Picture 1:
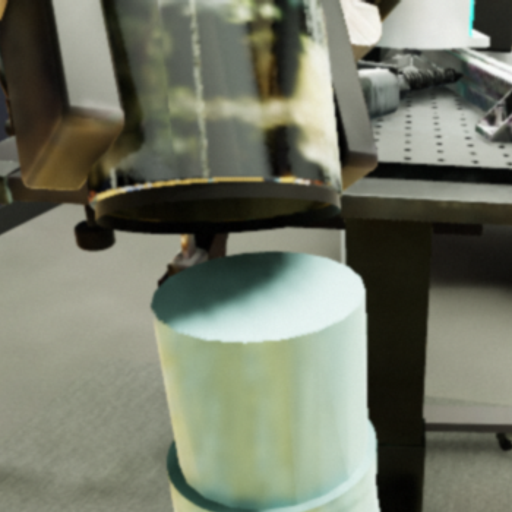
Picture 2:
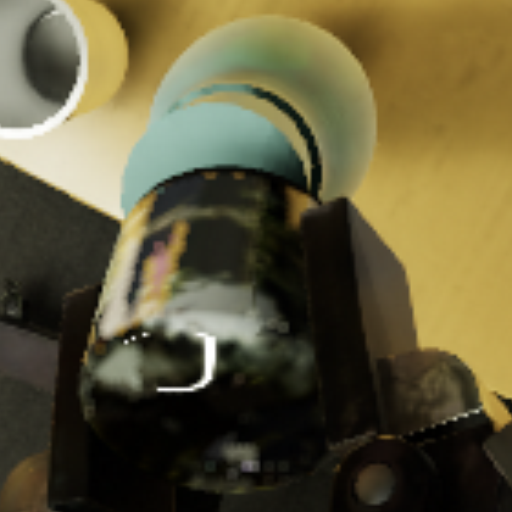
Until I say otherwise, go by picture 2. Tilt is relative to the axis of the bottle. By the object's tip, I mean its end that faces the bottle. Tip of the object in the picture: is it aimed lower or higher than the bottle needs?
higher
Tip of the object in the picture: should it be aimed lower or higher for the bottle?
lower
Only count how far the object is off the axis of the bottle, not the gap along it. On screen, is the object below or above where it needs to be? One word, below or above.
below
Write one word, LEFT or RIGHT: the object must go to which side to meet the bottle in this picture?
LEFT
